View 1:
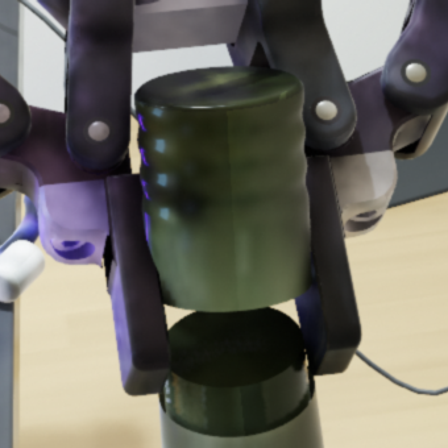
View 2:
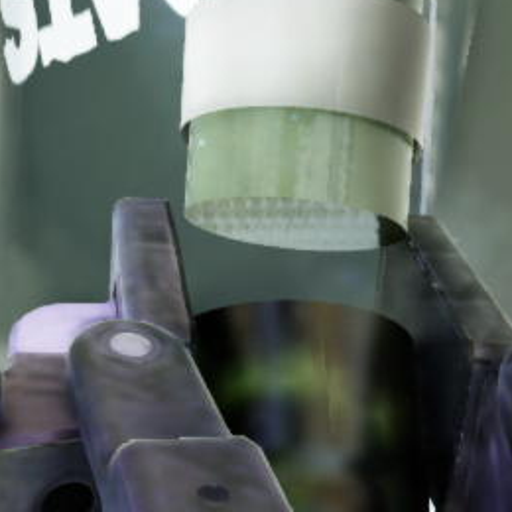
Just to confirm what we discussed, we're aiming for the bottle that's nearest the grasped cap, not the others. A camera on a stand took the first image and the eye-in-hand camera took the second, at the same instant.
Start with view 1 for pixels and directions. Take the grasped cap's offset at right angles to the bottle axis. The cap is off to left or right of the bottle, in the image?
Right

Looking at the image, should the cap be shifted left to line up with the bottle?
Yes

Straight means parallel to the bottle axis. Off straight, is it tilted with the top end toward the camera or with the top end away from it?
Top away

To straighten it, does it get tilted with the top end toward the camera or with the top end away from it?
Top toward

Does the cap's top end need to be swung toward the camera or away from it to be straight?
The top end needs to be swung toward the camera.

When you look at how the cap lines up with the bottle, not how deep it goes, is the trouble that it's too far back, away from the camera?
No

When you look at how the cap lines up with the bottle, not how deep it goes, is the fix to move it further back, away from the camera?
Yes

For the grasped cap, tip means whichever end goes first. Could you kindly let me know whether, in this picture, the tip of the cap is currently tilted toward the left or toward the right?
The tip is tilted toward the left.
